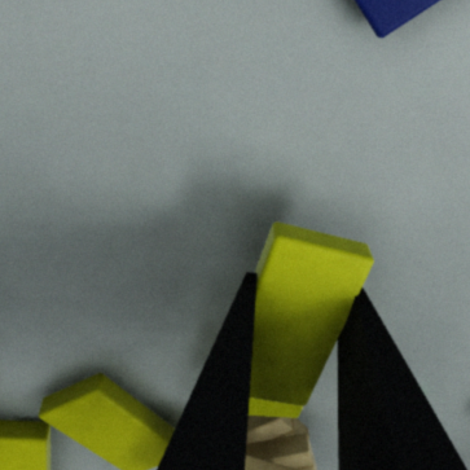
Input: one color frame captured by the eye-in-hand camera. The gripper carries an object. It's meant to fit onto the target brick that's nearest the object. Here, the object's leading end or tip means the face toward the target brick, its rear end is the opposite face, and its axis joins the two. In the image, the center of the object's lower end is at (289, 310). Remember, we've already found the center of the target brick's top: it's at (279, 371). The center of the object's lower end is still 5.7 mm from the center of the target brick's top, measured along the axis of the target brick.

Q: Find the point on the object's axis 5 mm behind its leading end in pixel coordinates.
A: (291, 324)

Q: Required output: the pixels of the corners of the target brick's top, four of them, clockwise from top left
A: (255, 311), (343, 320), (299, 420), (223, 415)

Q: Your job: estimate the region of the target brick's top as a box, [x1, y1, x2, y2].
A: [223, 311, 343, 420]

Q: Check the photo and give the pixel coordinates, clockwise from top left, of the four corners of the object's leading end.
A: (273, 218), (369, 242), (302, 386), (216, 371)

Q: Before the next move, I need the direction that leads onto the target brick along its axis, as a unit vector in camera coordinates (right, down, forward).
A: [-0.10, -0.63, 0.77]

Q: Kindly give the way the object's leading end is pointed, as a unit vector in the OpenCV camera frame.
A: [-0.13, -0.49, 0.86]

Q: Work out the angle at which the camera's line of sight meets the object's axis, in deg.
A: 39

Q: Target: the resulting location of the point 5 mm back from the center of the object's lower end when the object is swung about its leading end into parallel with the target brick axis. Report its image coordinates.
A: (291, 327)

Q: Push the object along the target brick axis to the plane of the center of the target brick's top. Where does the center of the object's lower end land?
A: (287, 291)

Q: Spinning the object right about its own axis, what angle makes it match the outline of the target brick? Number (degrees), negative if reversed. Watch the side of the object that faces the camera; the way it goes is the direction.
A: -6

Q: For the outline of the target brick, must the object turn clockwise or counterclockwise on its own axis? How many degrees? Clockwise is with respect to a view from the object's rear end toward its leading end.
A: 6 deg counterclockwise

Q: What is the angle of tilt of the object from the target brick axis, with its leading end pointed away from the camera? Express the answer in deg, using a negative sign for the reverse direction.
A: 10

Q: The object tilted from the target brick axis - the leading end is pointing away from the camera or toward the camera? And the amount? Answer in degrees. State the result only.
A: 10 deg away

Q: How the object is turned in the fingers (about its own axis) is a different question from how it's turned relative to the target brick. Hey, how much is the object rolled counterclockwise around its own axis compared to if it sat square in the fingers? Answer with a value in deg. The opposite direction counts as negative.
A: -6

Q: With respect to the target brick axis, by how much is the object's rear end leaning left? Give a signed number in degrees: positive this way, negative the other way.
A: -2

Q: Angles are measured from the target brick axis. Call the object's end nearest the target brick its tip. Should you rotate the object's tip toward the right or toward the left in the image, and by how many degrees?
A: Toward the right, 2°

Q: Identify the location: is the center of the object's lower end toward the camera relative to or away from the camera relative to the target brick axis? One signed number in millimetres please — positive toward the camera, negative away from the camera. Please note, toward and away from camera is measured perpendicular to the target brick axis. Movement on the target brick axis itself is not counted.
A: 29

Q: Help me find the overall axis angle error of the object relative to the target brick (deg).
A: 10
